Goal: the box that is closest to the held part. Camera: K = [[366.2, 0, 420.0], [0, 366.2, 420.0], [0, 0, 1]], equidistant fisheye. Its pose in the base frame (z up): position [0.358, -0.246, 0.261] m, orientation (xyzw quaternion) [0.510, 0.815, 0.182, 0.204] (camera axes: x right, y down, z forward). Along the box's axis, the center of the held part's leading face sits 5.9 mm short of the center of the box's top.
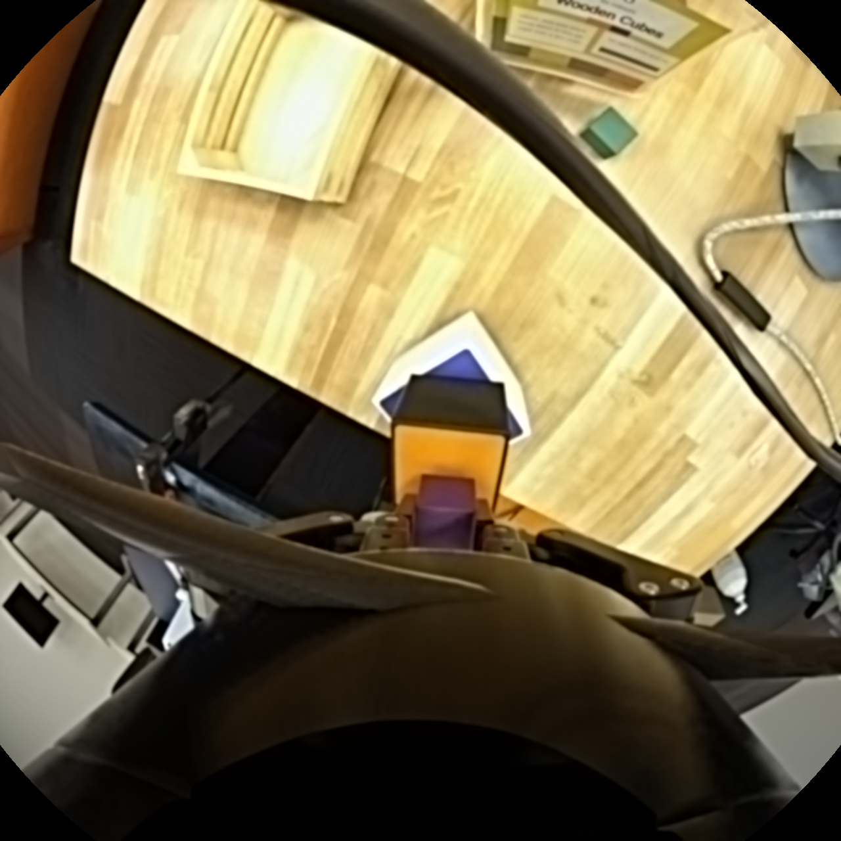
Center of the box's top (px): [446, 474]
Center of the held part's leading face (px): [445, 496]
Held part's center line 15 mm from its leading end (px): [444, 516]
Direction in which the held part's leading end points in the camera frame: [0.08, -0.42, 0.91]
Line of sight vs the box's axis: 39 degrees
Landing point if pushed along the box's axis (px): [446, 488]

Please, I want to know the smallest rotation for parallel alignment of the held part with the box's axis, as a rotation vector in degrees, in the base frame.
[1, 7, 0]

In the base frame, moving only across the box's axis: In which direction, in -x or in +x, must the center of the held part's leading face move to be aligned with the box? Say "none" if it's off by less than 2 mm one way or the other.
-x

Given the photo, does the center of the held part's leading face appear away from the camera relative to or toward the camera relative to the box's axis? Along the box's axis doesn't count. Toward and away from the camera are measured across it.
Away

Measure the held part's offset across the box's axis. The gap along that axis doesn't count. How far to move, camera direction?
9 mm toward the camera.

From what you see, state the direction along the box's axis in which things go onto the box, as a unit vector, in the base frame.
[0.00, 0.00, -1.00]

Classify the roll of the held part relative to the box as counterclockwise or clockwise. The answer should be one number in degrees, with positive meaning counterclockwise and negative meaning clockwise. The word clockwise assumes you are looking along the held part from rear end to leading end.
-2

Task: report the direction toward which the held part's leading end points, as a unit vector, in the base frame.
[0.12, -0.02, -0.99]

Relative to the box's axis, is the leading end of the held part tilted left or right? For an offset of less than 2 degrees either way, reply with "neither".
Left

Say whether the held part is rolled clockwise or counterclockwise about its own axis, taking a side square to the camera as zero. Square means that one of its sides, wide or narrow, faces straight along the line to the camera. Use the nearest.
Clockwise

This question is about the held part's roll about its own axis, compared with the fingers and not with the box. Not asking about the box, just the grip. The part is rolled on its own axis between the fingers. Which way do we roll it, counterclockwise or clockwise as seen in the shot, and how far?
Counterclockwise, 2°

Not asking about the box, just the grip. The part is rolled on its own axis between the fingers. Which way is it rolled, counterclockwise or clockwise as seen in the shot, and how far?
Clockwise, 2°

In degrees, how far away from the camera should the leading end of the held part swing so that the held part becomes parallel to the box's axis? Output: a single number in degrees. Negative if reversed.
-6

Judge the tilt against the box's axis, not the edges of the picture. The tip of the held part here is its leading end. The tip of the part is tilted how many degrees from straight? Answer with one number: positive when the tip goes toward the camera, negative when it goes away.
-6°
